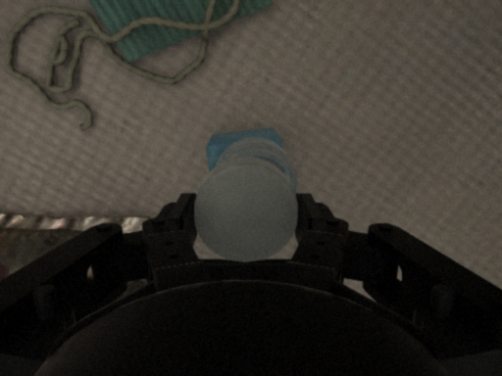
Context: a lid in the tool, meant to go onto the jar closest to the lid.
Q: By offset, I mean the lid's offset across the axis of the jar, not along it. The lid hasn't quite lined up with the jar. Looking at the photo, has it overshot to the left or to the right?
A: It has overshot to the left.
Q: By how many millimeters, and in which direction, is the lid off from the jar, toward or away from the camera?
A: 1.9 mm away from the camera
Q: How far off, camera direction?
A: 1.9 mm too far from the camera.
